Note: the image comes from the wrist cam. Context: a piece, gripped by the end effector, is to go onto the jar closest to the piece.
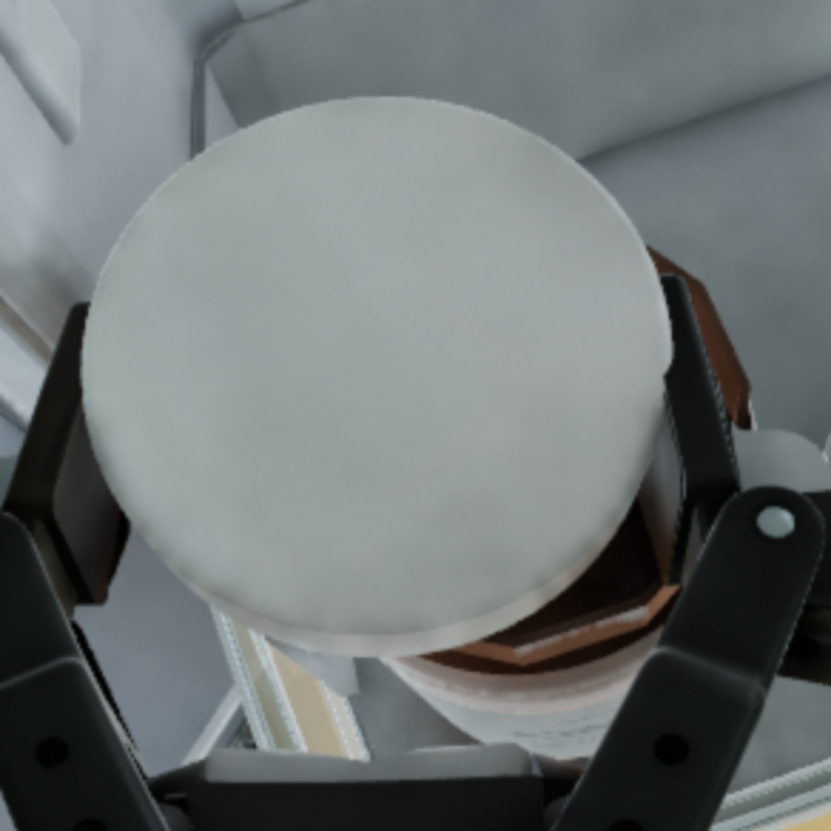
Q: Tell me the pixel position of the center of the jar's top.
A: (509, 408)

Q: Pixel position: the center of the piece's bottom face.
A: (379, 382)

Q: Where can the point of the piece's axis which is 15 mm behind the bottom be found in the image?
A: (372, 333)

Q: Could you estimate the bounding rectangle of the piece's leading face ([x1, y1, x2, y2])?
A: [109, 157, 654, 656]

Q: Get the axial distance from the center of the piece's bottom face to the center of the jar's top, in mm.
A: 9 mm

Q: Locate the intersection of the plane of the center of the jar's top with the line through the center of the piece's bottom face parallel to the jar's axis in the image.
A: (392, 409)

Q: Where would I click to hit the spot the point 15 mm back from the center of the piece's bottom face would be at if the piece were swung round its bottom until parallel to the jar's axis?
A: (353, 330)

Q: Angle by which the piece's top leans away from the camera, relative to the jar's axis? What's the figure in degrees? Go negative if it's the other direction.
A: -5

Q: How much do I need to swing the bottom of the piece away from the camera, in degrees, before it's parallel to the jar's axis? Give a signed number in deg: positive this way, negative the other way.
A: -5

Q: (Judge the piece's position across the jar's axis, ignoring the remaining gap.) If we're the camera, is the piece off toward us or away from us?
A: away from us

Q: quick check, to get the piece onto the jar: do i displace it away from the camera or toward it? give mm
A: toward the camera, 6 mm

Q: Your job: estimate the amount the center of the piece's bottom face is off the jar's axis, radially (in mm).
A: 17 mm
